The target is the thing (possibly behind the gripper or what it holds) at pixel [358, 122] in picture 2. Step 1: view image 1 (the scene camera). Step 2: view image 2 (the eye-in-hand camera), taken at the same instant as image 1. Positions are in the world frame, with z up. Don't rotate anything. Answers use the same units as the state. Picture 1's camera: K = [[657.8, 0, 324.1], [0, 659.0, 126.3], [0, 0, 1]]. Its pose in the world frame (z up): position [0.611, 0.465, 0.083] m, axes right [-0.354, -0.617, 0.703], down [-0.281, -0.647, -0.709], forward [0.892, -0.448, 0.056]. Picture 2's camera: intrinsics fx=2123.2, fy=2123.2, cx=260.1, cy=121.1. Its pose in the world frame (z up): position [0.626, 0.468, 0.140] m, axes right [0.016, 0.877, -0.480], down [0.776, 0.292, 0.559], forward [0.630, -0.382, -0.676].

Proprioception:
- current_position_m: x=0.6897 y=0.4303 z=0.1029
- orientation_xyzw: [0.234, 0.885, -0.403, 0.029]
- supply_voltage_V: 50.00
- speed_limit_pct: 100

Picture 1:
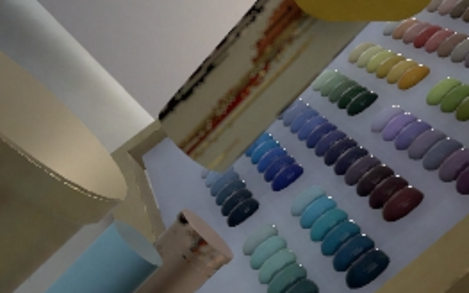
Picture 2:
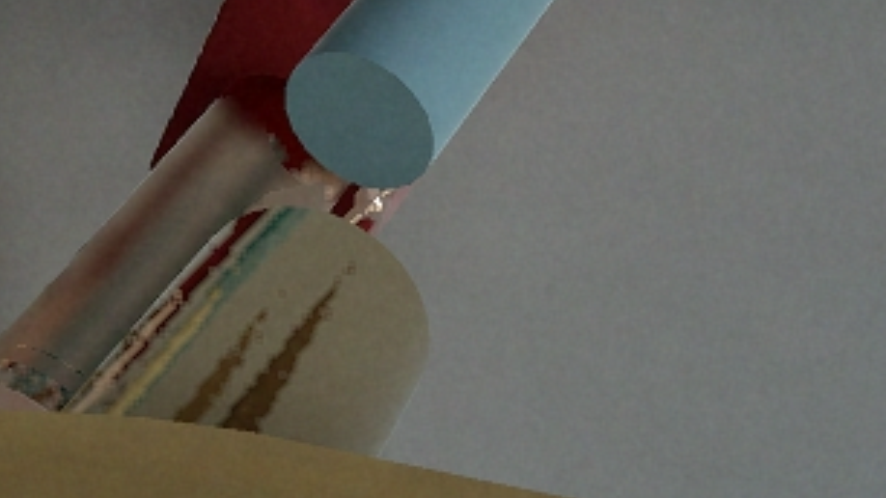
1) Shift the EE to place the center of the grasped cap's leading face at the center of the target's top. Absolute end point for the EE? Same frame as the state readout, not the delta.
x=0.6910 y=0.4248 z=0.0865
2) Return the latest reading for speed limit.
100%
